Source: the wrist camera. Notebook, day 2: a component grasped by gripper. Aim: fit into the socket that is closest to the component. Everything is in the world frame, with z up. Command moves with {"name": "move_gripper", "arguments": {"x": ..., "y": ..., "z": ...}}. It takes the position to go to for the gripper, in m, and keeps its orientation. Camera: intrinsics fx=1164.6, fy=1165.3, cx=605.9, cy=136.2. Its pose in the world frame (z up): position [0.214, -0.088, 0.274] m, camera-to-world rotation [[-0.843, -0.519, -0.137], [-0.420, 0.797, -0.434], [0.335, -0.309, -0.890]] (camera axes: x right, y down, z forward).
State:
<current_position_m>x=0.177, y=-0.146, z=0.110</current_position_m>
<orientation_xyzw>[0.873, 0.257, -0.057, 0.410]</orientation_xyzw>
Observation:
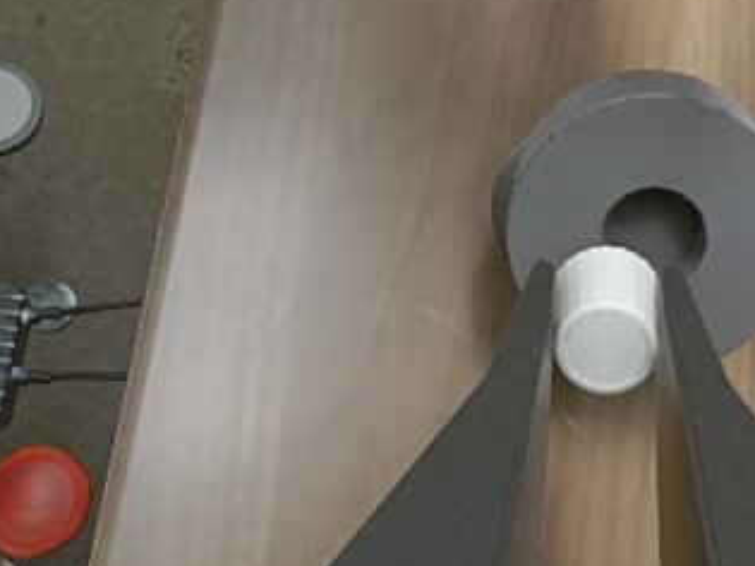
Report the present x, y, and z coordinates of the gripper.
x=0.177, y=-0.146, z=0.110

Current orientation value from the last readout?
[0.873, 0.257, -0.057, 0.410]

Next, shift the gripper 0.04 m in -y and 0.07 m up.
{"name": "move_gripper", "arguments": {"x": 0.177, "y": -0.186, "z": 0.180}}

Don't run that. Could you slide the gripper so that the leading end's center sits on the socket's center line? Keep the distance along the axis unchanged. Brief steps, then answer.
Now at x=0.177, y=-0.146, z=0.110
Move by x=-0.009, y=-0.002, z=0.002
x: 0.177 - 0.009 = 0.168
y: -0.146 - 0.002 = -0.148
z: 0.110 + 0.002 = 0.112
So: {"name": "move_gripper", "arguments": {"x": 0.168, "y": -0.148, "z": 0.112}}
